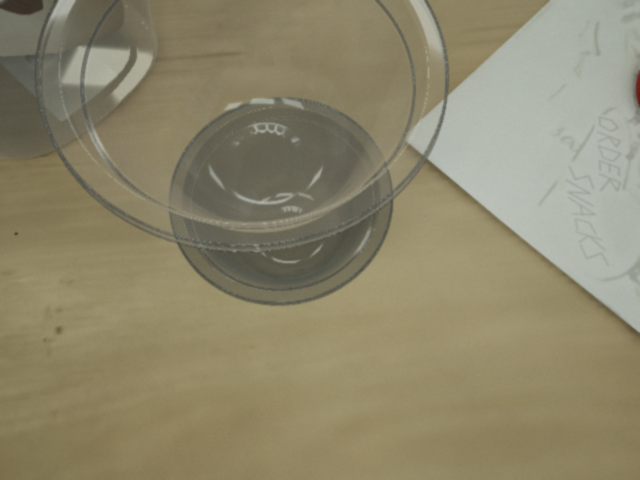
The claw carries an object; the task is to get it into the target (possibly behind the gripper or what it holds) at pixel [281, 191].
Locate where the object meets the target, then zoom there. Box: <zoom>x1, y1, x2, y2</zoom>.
<zoom>40, 0, 420, 380</zoom>
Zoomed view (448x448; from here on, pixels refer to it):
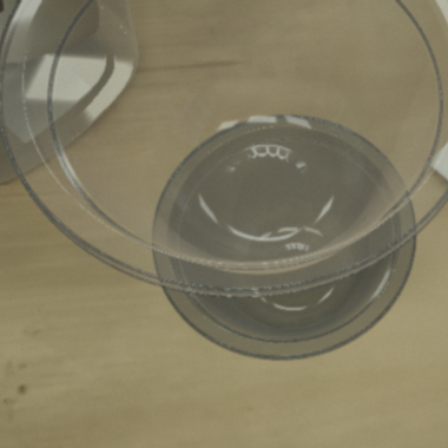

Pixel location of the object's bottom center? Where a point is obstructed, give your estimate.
(267, 187)

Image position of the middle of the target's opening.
(284, 225)

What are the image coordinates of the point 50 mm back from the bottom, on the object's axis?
(250, 73)

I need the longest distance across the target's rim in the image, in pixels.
234 px

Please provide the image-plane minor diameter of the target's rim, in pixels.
214 px

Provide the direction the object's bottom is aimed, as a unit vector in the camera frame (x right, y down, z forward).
[-0.07, 0.26, 0.96]

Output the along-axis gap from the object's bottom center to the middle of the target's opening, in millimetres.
21.4 mm

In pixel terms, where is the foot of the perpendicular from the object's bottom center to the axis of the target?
(278, 196)

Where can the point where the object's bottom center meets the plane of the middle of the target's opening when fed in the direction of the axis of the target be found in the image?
(274, 216)

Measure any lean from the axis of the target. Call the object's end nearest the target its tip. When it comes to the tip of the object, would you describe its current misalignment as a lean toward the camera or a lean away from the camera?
Away

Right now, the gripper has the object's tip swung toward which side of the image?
Left

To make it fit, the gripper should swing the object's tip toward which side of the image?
Right

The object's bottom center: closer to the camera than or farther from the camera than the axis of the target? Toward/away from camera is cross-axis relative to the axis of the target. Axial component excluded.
farther

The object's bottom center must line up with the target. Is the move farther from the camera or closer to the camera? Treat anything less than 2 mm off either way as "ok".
closer

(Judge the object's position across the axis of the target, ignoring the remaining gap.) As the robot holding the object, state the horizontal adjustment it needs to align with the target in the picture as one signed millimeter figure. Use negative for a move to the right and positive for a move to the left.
-2.7 mm

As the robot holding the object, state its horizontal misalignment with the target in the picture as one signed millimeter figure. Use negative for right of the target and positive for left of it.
+2.7 mm
